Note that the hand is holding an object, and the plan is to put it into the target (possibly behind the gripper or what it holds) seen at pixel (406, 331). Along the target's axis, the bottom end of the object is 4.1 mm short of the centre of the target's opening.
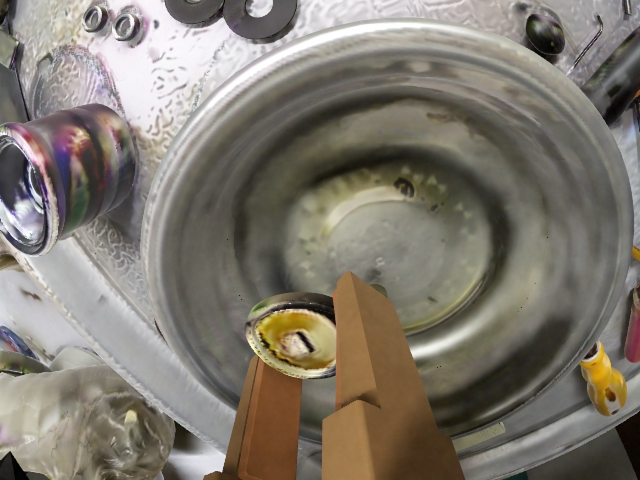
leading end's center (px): [303, 333]
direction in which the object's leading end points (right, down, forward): [0.01, -0.47, 0.88]
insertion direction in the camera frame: [0.08, -0.47, 0.88]
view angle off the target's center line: 45 degrees
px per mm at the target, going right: 3.8
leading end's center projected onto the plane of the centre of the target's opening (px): [305, 321]

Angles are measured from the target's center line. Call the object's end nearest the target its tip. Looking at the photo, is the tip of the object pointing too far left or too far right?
It's pointing too far left.

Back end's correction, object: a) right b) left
b

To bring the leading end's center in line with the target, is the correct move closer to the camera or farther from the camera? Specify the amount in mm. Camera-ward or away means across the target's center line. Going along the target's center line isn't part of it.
4 mm farther

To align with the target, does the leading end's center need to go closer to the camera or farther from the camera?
farther
